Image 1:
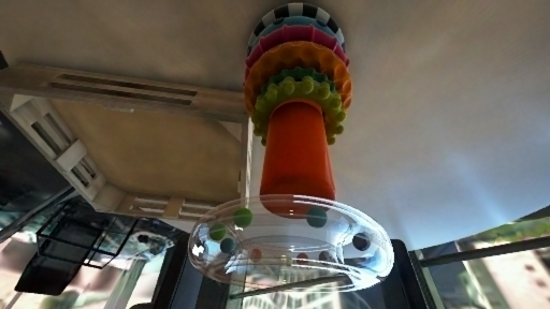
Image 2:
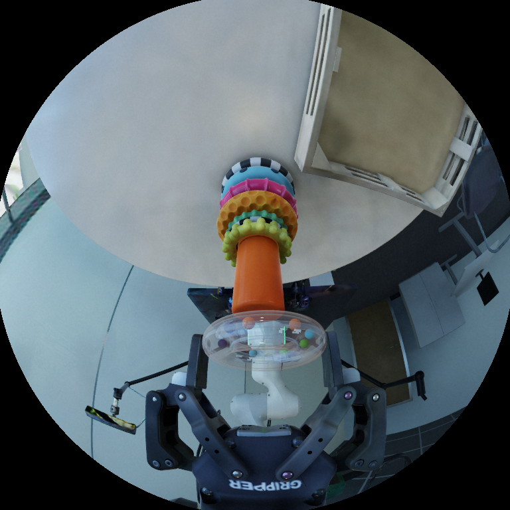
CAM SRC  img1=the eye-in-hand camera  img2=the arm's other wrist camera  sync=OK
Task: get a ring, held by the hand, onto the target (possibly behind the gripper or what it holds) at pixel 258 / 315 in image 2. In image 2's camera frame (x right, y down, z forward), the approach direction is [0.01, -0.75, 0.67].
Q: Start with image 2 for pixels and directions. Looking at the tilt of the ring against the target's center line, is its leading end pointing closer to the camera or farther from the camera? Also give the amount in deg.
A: 6° farther

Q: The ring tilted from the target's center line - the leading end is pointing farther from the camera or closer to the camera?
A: farther

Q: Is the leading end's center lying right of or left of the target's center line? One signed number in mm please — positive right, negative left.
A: +4.6

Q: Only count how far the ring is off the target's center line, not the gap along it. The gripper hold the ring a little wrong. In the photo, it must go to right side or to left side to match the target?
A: Left side
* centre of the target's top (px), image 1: (297, 203)
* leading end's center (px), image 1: (287, 229)
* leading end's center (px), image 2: (264, 333)
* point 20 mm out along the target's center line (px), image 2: (257, 340)
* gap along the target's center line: 14.5 mm
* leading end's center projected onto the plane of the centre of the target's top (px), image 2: (264, 315)
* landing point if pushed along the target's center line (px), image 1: (288, 202)

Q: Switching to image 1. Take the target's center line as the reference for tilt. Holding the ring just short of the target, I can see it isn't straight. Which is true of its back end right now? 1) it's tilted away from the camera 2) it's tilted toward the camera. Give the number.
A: 1

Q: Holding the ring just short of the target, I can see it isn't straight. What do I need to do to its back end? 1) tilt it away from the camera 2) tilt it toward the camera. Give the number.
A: 2
